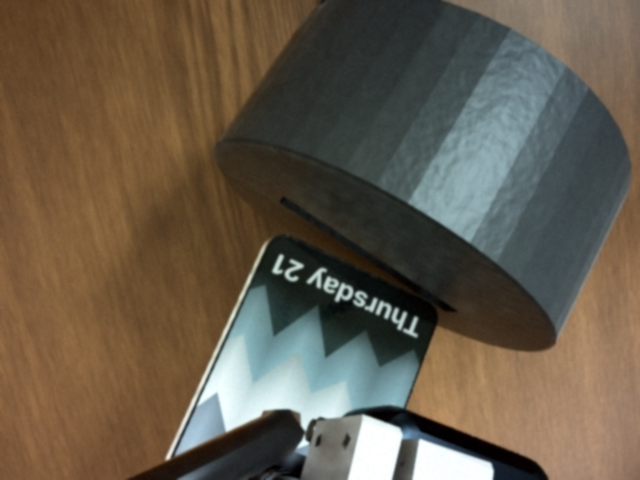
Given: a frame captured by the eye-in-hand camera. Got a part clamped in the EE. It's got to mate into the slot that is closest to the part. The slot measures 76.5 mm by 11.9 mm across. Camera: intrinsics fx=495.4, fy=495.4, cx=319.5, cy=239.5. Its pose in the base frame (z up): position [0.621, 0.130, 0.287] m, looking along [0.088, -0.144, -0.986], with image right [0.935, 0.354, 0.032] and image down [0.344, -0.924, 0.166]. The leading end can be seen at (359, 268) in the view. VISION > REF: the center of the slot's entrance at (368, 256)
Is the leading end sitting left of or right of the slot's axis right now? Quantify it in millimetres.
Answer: left, 1 mm
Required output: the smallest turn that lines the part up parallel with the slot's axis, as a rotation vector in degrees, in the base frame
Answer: [0, -3, -8]
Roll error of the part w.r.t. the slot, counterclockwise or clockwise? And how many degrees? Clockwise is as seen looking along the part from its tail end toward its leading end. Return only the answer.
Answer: clockwise, 2°
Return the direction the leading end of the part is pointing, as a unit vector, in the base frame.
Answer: [0.07, 0.94, -0.32]
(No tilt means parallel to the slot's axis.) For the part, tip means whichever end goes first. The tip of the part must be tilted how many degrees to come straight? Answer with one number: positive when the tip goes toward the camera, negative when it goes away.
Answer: -2°
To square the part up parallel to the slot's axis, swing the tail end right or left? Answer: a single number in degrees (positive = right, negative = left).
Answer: -8
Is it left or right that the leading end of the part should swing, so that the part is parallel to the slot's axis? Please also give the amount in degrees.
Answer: right, 8°
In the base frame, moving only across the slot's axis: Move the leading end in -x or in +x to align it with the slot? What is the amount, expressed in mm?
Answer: 0 mm
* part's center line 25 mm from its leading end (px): (333, 331)
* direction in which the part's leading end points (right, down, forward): [0.39, -0.90, 0.19]
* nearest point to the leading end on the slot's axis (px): (362, 267)
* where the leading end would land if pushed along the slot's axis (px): (366, 257)
